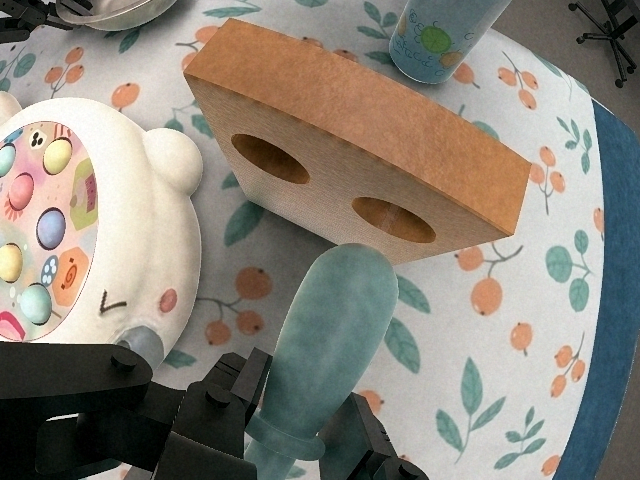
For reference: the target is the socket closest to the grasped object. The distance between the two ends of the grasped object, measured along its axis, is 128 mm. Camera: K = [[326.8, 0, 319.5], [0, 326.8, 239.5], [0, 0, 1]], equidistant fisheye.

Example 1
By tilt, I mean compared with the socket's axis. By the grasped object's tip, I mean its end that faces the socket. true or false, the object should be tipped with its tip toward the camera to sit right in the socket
true
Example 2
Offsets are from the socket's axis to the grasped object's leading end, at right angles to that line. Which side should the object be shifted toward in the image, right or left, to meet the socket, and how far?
Right, 3.4 mm
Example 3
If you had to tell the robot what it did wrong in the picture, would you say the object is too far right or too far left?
I'd say it's too far left.
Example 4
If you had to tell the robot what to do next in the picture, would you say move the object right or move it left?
I'd say move it right.
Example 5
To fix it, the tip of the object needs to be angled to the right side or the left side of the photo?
It needs to be angled to the right side.
